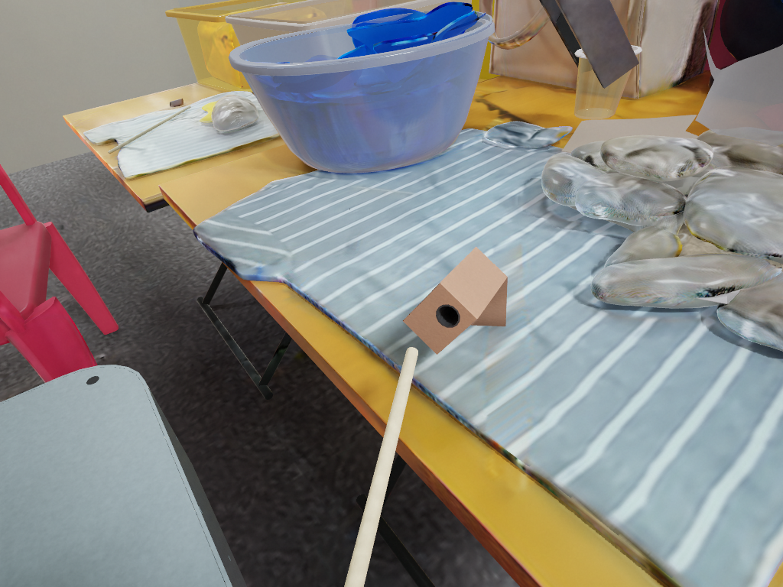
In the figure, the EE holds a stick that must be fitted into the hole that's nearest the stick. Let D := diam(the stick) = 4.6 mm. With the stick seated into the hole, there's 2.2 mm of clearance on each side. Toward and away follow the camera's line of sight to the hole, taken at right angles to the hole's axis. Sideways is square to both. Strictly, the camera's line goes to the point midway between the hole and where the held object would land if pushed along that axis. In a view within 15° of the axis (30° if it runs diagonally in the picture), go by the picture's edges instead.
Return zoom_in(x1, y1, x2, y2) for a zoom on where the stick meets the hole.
zoom_in(380, 280, 520, 420)
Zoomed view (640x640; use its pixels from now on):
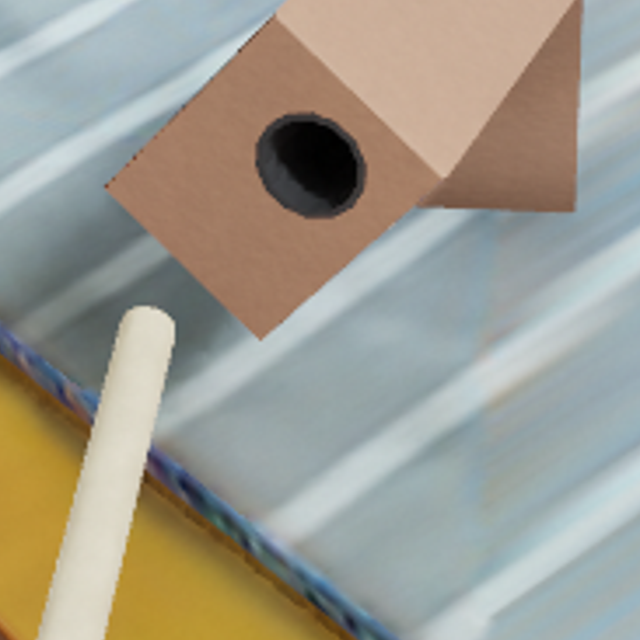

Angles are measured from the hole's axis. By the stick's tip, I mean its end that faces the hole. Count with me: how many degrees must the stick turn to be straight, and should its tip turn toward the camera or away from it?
2 degrees, away from the camera.

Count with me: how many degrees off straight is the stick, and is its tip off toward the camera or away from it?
2 degrees, toward the camera.

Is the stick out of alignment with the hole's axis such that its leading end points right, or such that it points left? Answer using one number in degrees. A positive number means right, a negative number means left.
-18

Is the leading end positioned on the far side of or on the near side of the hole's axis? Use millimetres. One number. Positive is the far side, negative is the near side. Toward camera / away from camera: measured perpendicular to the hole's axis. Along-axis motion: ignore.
10

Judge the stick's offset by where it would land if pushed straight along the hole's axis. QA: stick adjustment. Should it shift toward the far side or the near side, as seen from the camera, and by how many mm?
Near side, 10 mm
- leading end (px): (150, 319)
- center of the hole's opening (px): (310, 166)
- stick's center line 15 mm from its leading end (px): (118, 447)
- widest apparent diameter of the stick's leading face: 55 px
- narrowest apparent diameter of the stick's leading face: 39 px
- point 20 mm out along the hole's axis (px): (223, 269)
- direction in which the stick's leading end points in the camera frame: [0.20, -0.58, 0.79]
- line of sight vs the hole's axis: 33°
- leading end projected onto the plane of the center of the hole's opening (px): (235, 221)
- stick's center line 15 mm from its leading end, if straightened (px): (72, 409)
